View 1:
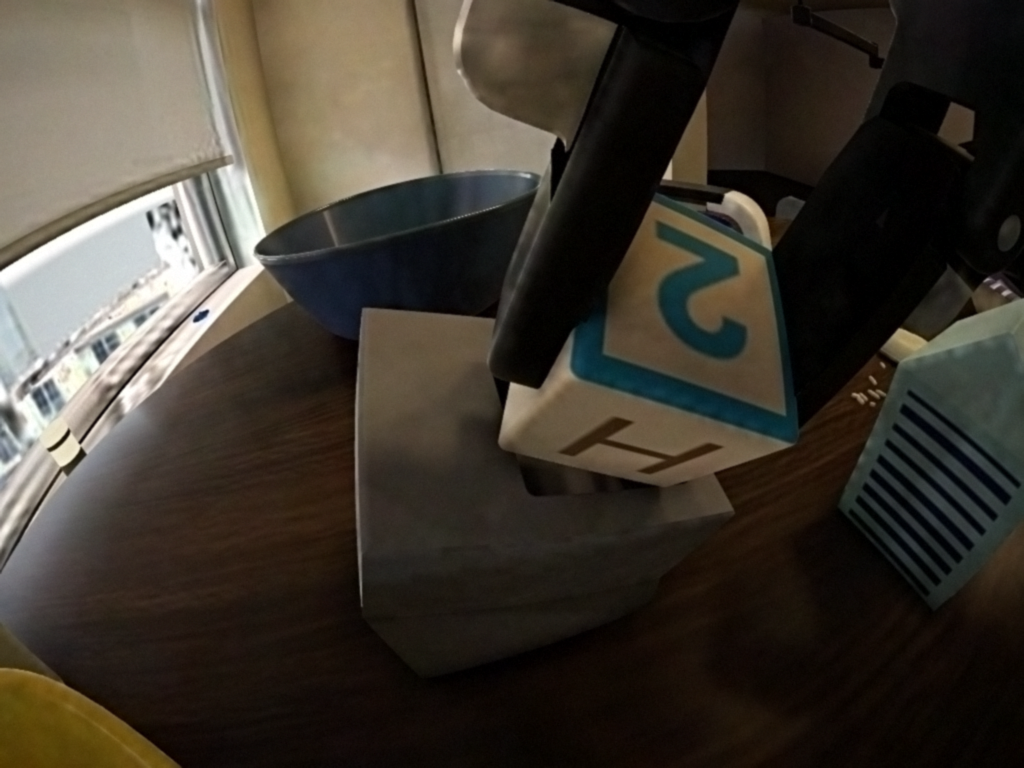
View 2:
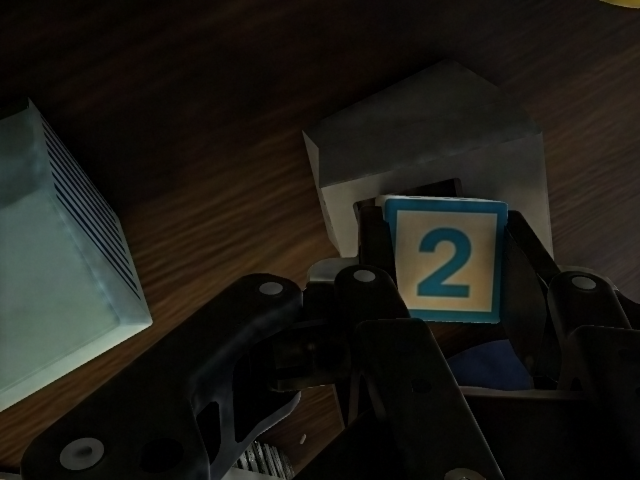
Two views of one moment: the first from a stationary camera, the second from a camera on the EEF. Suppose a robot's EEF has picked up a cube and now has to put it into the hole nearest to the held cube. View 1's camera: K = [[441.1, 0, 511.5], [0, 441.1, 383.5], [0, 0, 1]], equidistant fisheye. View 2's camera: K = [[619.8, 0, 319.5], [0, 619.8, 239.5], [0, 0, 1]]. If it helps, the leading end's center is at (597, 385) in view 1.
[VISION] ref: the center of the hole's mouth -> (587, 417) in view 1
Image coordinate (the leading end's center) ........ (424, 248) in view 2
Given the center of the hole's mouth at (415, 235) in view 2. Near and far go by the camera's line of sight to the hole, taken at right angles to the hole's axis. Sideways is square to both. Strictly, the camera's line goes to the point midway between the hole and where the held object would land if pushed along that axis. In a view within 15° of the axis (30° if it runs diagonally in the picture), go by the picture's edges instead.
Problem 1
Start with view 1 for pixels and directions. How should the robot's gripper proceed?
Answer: Tilt the cube's tail end 12° left and 24° farther from the camera, pivoting on its leading end. Roll it 17° counterclockwise, as seen from its tail end. Move the cube 1.1 mm right and 1.1 mm farther from the camera. Then push it straight in.

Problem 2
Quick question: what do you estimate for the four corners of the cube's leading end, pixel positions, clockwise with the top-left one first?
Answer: (528, 287), (673, 337), (666, 489), (494, 449)

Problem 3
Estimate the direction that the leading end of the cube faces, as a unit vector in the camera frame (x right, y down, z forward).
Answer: [-0.25, 0.36, 0.90]

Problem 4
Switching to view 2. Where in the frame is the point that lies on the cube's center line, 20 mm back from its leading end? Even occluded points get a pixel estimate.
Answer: (436, 256)

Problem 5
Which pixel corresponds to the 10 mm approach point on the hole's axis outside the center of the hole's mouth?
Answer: (420, 253)

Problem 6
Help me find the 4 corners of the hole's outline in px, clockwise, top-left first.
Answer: (351, 202), (460, 176), (475, 265), (375, 288)

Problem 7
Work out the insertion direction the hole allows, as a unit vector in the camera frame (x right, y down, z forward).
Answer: [-0.01, -0.53, 0.85]

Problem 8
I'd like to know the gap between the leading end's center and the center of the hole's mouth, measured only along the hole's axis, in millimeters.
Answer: 8.1

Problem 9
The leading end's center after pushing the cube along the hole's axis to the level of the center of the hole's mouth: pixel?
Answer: (420, 233)

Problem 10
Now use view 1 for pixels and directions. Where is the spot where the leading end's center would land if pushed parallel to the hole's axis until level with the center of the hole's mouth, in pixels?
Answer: (580, 417)
